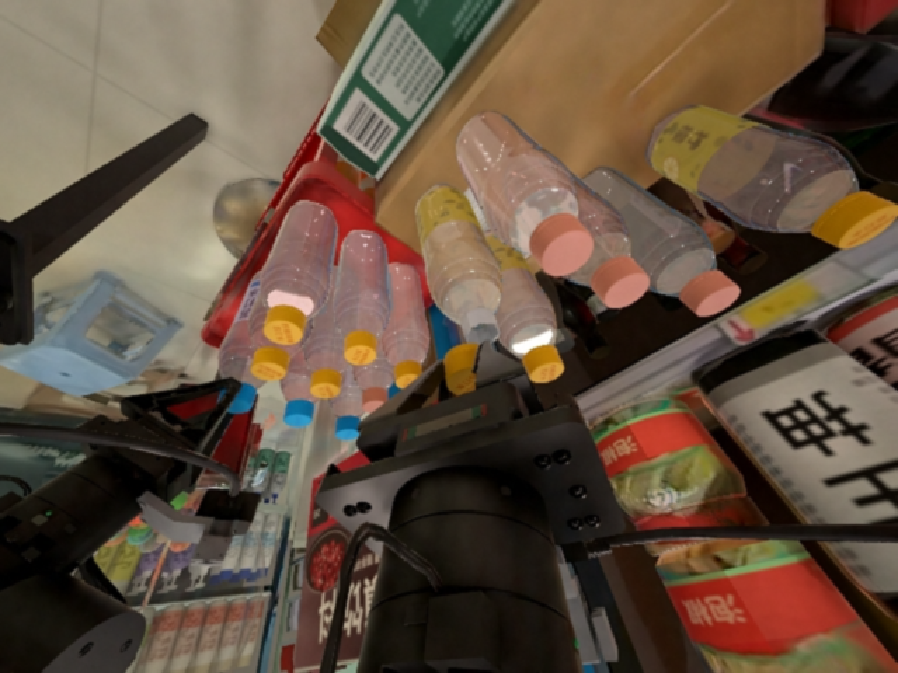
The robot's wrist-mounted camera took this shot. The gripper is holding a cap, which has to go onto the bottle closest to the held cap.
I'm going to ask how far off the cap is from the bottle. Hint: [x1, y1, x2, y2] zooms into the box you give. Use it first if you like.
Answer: [400, 250, 550, 400]
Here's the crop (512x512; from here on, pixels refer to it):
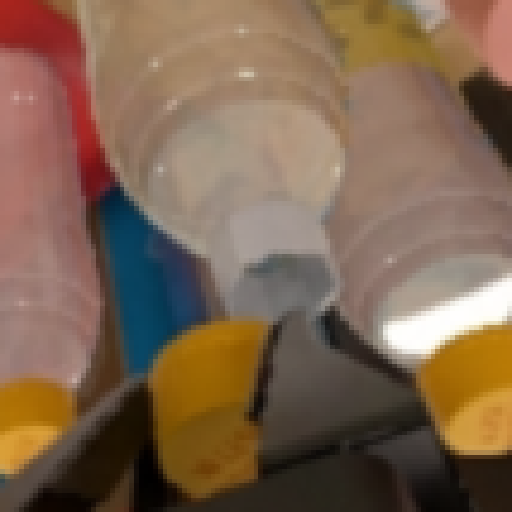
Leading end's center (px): x=232, y=376
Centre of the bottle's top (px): x=281, y=292
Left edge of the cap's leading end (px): x=152, y=393
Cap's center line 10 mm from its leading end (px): x=238, y=418
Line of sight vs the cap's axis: 50°
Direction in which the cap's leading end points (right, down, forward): [-0.06, -0.70, 0.71]
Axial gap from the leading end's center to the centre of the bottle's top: 20.0 mm
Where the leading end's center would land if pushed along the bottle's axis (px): x=212, y=299
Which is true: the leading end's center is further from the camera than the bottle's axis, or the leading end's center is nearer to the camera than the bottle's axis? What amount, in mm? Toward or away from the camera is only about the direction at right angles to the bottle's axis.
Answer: 3.8 mm nearer
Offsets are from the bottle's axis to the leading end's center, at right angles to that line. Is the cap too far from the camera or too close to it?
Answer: Too close to the camera, by 3.8 mm.
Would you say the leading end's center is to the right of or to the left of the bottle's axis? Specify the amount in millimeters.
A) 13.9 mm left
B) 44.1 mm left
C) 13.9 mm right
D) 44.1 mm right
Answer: A
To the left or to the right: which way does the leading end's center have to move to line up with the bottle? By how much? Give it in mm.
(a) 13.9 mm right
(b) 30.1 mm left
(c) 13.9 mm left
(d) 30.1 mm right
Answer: a
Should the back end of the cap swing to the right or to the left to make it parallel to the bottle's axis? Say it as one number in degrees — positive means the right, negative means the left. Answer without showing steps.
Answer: 5
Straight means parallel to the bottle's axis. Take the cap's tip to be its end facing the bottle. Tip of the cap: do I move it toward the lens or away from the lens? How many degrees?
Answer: Toward the lens, 4°
